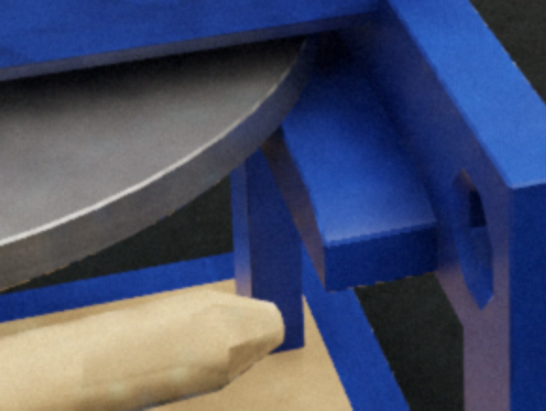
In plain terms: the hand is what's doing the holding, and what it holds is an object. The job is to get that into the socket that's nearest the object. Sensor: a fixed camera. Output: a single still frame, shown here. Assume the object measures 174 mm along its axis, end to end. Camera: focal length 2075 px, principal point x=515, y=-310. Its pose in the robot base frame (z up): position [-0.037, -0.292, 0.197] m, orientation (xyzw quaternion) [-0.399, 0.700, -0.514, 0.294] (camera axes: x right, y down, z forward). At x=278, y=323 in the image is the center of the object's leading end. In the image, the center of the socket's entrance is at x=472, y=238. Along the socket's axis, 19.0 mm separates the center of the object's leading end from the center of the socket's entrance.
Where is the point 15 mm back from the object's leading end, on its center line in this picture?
x=110, y=365

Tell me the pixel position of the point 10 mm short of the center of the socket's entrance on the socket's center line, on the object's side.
x=366, y=259

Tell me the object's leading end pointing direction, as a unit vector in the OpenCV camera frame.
[0.89, -0.10, 0.44]

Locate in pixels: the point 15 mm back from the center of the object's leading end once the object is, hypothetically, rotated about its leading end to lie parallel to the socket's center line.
x=105, y=359

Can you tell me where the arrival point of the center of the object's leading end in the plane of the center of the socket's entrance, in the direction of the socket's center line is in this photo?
x=486, y=280

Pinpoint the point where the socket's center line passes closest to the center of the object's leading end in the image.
x=268, y=279

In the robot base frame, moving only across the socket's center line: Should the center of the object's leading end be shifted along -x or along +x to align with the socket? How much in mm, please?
3.6 mm +x

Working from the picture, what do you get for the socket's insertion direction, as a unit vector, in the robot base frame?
[-0.20, -0.98, 0.01]

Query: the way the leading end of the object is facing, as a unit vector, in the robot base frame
[-0.07, -1.00, -0.04]

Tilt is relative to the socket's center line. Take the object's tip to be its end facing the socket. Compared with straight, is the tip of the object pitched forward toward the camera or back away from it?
The tip is pitched back away from the camera.

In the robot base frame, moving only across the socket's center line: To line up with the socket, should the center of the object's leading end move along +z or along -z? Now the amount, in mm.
2.1 mm +z

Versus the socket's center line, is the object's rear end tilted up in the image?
no

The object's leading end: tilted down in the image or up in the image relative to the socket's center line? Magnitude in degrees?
1.9° up

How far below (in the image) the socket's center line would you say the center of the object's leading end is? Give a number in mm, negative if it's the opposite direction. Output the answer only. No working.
3.9

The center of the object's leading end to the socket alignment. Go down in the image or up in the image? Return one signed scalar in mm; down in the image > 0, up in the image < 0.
-3.9

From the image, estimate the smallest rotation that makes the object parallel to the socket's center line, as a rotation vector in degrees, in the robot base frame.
[-3, 0, -8]
